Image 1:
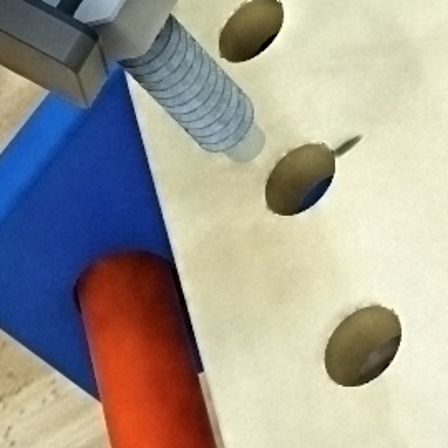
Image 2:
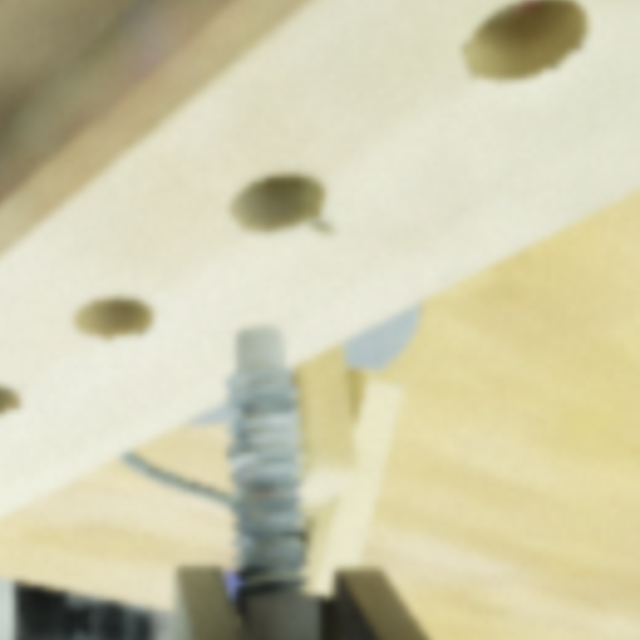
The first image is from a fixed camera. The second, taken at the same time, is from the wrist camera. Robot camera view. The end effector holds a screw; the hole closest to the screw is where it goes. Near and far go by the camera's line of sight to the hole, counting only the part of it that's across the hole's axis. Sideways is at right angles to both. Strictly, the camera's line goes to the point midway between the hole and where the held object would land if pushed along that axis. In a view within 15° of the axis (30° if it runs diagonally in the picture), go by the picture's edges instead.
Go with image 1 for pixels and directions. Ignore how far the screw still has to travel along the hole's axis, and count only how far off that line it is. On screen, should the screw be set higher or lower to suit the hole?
higher
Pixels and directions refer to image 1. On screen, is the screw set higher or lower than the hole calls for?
lower
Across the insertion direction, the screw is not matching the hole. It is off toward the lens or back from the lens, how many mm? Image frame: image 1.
Toward the lens, 6.2 mm.
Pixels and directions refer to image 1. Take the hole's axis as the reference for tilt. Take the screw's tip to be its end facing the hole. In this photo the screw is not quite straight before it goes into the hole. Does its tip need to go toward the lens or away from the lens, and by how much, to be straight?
Toward the lens, 9°
